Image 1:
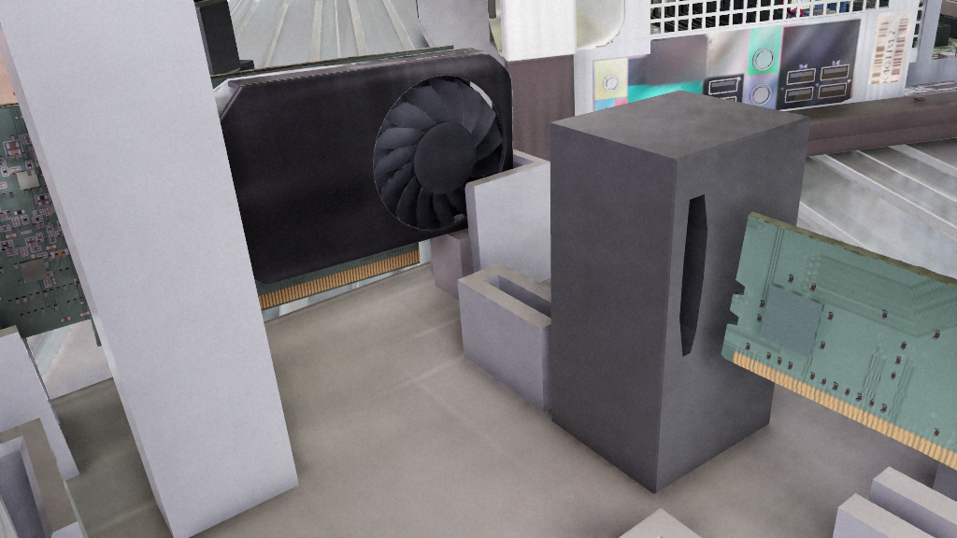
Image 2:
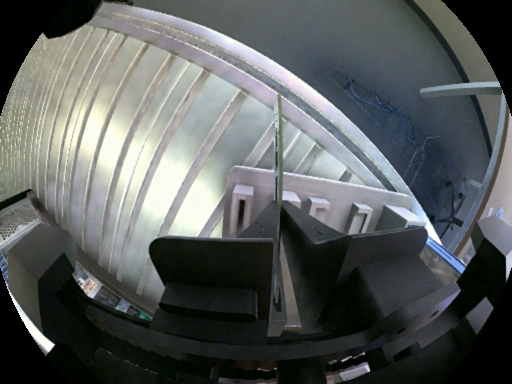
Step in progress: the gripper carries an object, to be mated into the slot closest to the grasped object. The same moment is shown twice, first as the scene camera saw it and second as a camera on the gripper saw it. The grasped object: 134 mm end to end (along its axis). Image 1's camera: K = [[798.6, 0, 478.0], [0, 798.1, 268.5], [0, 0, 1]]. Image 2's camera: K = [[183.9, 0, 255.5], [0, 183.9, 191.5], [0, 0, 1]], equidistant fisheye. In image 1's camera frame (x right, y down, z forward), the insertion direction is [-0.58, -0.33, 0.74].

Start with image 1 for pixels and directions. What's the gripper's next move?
Swing the object's back end 11° closer to the camera, pivoting on its leading end. Move the object 2 mm down in the image and 2 mm closer to the camera. Then guide it straight in.
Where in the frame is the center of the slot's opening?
(693, 279)
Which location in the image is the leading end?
(734, 287)
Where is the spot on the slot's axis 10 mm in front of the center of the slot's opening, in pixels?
(736, 297)
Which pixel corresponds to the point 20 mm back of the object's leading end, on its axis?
(840, 331)
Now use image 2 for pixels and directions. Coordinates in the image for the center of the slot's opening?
(276, 295)
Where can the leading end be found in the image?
(275, 289)
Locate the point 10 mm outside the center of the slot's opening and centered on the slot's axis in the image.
(279, 287)
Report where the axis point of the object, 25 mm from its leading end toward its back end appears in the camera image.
(276, 264)
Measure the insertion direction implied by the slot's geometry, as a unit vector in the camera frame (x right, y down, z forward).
[-0.14, 0.94, 0.31]
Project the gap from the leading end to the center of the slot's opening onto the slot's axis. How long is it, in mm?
7 mm
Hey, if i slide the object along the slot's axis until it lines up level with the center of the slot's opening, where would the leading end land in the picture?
(273, 295)
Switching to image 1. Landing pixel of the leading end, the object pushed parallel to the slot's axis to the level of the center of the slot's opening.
(703, 274)
